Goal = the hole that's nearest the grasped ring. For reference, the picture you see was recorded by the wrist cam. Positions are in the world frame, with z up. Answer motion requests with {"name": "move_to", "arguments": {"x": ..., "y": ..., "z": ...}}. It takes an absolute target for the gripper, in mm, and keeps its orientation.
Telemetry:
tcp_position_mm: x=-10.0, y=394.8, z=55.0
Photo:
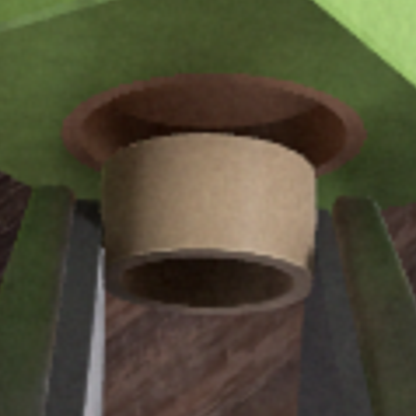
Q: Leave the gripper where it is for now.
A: {"name": "move_to", "arguments": {"x": -10.0, "y": 394.8, "z": 55.0}}
